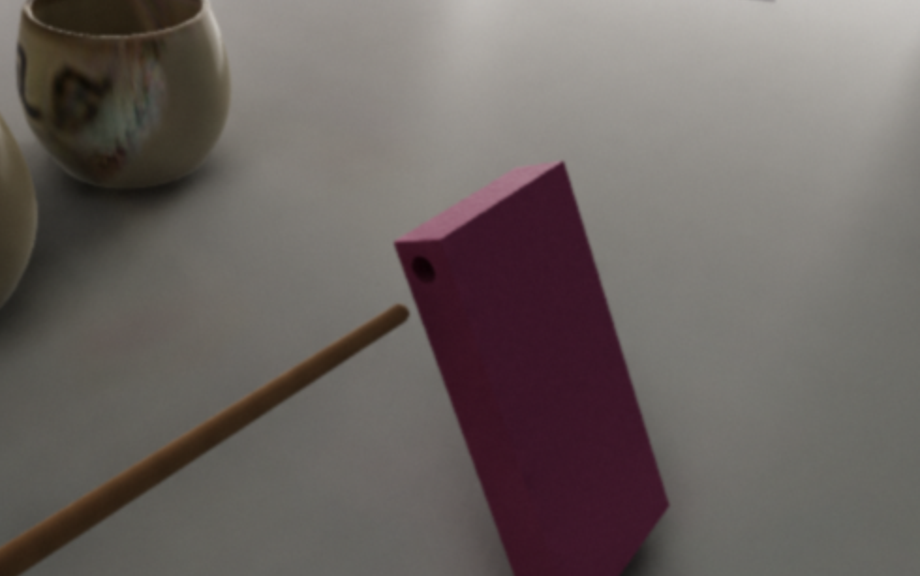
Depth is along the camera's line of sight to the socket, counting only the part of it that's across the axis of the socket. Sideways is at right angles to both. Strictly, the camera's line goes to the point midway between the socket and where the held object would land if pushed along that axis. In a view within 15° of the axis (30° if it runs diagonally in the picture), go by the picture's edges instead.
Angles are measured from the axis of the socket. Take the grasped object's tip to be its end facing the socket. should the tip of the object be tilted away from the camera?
yes

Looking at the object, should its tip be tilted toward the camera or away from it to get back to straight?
away

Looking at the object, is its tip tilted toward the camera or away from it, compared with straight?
toward

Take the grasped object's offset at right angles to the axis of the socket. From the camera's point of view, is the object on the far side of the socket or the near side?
The far side

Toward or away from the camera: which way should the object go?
Toward the camera

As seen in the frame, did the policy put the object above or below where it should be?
Below
